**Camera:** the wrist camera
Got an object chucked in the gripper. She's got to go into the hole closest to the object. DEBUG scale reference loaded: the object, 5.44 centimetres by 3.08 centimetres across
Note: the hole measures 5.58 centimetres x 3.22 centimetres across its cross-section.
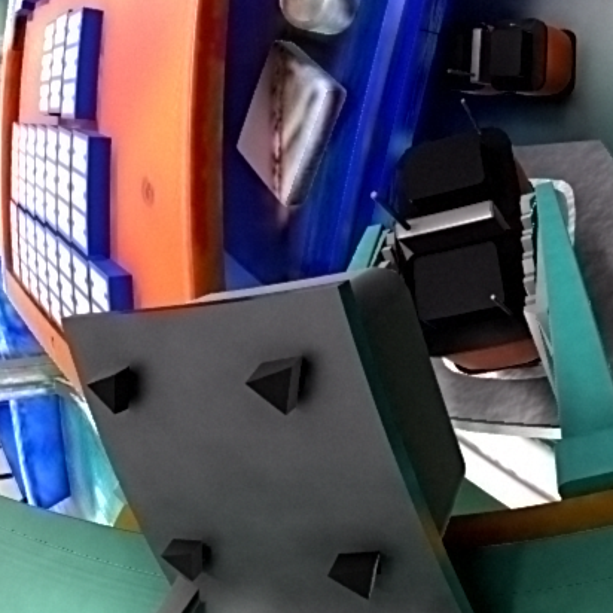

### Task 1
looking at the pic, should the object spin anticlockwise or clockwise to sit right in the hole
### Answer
clockwise
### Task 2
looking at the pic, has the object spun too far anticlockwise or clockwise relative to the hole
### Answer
anticlockwise
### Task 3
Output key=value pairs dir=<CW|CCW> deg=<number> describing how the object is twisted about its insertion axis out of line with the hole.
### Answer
dir=CCW deg=15
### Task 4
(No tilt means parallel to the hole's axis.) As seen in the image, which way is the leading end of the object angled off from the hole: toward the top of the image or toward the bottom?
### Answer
top
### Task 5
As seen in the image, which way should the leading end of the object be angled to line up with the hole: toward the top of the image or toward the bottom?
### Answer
bottom
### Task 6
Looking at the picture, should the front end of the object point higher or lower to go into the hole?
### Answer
lower
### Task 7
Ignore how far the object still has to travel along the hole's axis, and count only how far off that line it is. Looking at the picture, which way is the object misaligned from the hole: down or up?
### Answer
Down
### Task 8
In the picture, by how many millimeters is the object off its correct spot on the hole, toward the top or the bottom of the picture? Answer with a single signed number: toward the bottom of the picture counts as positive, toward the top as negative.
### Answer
+4 mm
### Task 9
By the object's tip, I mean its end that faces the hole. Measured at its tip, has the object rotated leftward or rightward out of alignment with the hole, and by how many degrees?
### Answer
Leftward, 3°
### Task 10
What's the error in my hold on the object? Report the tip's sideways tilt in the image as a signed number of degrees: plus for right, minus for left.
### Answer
-3°
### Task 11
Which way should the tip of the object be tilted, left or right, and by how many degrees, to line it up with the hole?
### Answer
Right, 3 degrees
